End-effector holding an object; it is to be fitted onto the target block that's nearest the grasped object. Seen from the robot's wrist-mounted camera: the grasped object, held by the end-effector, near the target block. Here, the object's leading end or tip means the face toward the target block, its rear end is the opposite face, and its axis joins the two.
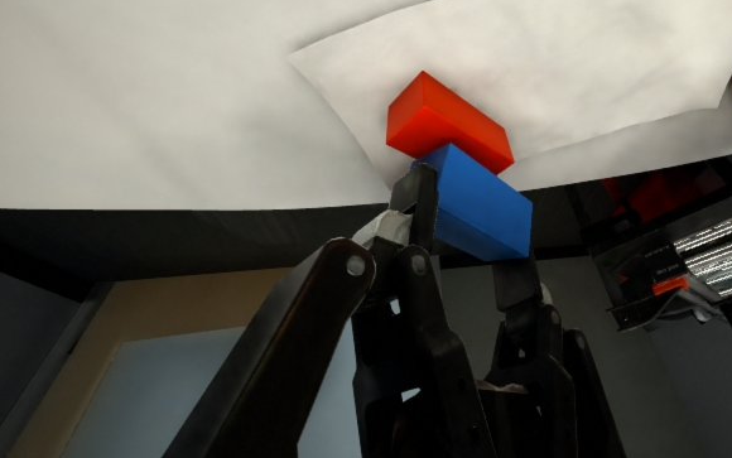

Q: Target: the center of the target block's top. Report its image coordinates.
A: [455, 154]
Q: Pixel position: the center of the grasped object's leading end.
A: [475, 182]
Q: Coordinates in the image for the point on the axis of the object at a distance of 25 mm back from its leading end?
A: [465, 230]
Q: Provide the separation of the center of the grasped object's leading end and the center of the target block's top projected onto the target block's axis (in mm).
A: 8 mm
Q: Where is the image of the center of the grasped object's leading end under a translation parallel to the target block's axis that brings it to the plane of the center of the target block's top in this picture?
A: [473, 170]
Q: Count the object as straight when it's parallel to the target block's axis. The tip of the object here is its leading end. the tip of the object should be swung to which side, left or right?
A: left
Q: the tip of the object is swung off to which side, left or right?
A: right
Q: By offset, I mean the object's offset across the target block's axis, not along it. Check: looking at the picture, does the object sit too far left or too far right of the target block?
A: Too far right
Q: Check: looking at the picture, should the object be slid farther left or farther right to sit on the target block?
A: Farther left
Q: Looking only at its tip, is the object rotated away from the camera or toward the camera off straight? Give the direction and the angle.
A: Toward the camera, 5°
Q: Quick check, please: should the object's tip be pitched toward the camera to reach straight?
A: No
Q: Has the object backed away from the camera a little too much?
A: Yes
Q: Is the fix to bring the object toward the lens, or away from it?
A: Toward the lens, 14 mm.
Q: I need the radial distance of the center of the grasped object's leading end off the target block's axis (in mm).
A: 15 mm
